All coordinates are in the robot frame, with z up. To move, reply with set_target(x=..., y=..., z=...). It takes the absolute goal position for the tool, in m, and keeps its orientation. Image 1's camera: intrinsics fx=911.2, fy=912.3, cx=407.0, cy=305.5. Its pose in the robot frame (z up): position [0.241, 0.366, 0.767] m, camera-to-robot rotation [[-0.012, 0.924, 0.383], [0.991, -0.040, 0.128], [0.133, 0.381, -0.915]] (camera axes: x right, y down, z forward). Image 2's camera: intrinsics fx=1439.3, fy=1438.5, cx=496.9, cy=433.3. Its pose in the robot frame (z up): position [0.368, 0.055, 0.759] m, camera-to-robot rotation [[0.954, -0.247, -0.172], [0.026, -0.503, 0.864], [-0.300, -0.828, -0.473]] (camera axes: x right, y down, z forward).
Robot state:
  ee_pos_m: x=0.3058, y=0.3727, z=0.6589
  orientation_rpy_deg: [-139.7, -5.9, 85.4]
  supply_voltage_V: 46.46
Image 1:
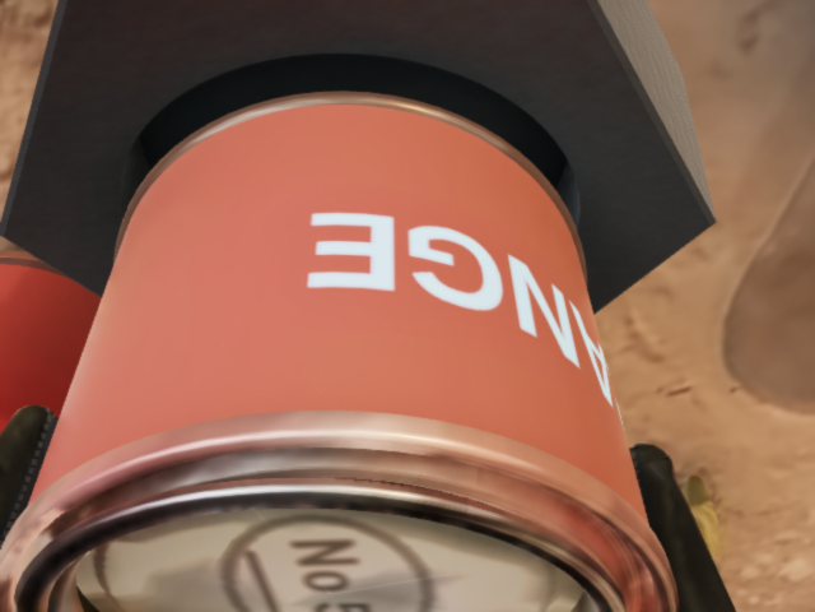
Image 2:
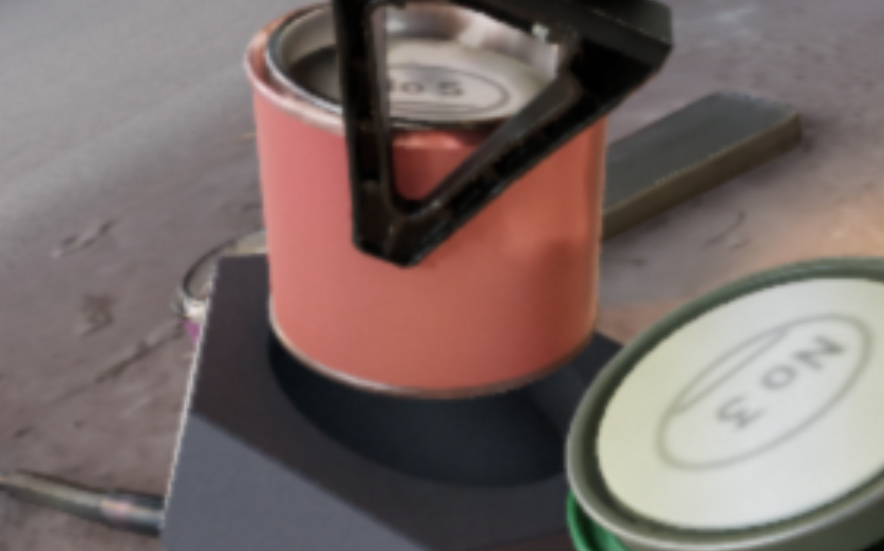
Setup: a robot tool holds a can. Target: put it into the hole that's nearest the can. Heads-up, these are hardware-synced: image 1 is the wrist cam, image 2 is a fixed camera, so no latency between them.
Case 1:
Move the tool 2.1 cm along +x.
set_target(x=0.3268, y=0.3727, z=0.6589)
